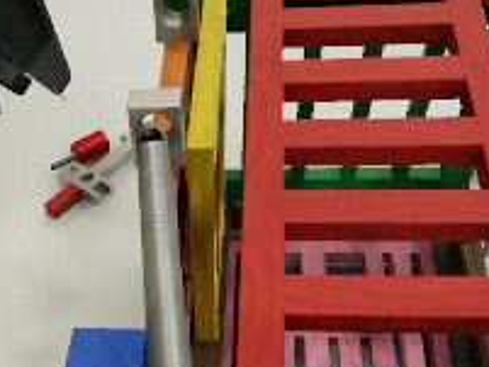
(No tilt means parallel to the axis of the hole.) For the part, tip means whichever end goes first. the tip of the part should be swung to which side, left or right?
right
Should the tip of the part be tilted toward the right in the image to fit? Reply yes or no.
yes
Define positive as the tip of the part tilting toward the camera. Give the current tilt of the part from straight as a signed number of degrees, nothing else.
-7
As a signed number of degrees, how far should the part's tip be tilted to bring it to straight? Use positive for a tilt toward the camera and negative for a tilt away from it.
+7°
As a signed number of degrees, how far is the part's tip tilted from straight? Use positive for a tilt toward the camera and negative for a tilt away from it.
-7°
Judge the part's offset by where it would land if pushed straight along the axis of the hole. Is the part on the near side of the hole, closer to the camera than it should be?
Yes
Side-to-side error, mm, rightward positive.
-1.5 mm
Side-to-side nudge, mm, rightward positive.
1.5 mm
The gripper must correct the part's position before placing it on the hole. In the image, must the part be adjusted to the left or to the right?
To the right
